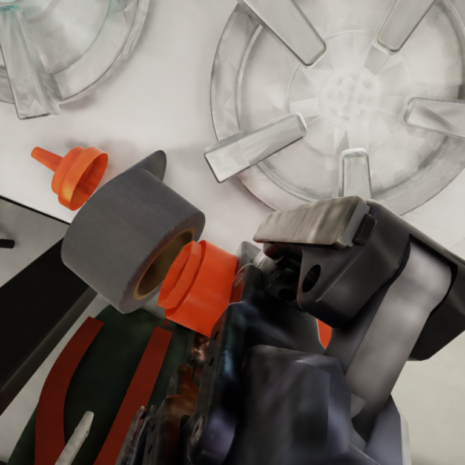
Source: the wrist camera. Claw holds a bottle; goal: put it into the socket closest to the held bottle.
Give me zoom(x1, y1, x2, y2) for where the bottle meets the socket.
zoom(30, 150, 260, 380)
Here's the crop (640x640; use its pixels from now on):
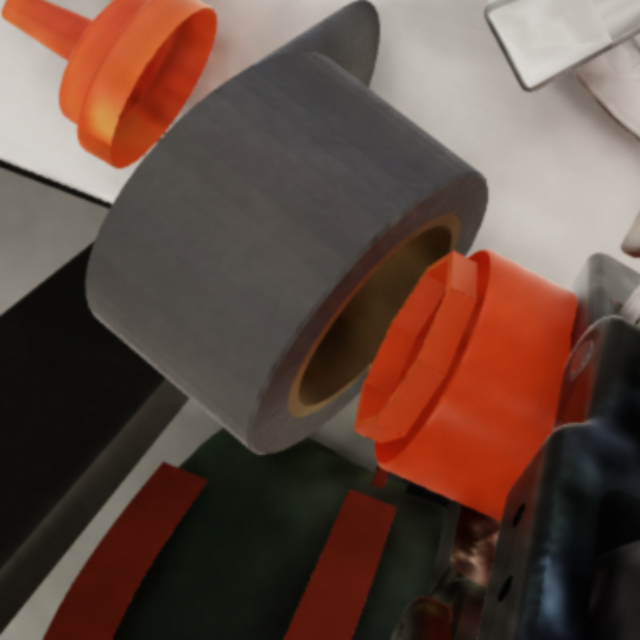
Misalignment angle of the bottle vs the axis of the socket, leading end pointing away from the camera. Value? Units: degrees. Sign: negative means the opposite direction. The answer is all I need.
-25
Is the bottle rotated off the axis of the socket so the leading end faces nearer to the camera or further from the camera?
Nearer
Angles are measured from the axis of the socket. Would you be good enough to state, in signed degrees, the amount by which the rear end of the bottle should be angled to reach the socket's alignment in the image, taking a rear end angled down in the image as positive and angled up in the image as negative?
+12°
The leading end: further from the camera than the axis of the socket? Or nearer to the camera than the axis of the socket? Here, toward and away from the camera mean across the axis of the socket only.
Nearer
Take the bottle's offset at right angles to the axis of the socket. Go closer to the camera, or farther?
Farther.
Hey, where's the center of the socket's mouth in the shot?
[378, 316]
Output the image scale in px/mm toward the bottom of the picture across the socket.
6.1
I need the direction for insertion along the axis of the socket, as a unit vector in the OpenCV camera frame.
[-0.78, -0.60, 0.17]
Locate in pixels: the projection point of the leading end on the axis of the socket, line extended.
[426, 354]
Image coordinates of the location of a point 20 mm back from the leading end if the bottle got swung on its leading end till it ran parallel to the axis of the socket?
[510, 425]
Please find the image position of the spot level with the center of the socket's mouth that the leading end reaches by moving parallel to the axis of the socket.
[350, 297]
